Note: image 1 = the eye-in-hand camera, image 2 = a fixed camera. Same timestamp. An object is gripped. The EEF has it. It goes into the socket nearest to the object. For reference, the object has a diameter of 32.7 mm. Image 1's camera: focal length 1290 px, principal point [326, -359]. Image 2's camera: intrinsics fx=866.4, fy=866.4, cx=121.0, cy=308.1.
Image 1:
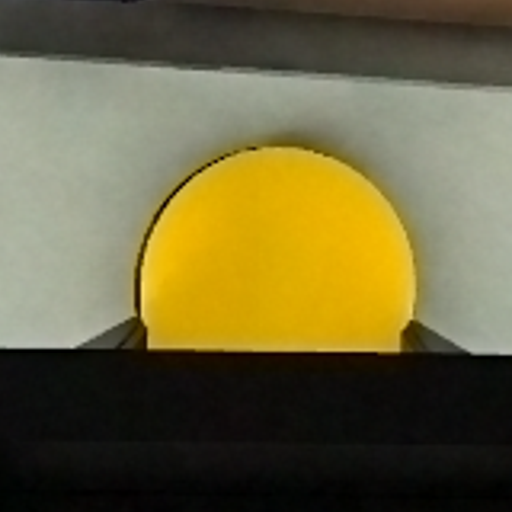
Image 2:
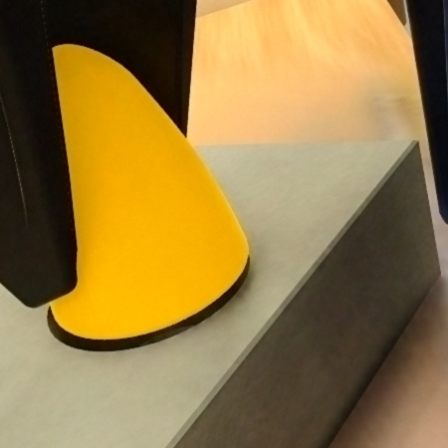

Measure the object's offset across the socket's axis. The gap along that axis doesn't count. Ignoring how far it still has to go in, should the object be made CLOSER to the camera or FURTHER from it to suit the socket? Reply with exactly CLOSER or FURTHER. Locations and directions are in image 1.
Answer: FURTHER

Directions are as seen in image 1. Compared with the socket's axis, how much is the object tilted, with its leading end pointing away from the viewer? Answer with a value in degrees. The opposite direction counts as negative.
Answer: -1

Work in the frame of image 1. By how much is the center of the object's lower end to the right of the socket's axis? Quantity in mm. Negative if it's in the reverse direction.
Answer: 0.3
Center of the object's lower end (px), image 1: [278, 281]
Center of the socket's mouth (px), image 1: [275, 288]
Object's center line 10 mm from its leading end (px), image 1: [276, 325]
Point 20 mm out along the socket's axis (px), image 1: [270, 378]
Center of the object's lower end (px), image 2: [149, 279]
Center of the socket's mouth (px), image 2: [146, 284]
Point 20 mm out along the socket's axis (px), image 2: [104, 176]
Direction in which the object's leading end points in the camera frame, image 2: [0.34, 0.81, 0.48]
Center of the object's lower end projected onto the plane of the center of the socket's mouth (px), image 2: [152, 286]
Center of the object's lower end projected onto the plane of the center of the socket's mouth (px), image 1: [278, 275]

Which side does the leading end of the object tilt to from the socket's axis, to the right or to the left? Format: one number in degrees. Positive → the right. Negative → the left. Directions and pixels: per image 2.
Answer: 1

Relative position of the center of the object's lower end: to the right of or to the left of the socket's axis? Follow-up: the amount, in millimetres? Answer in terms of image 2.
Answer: 0.9 mm right
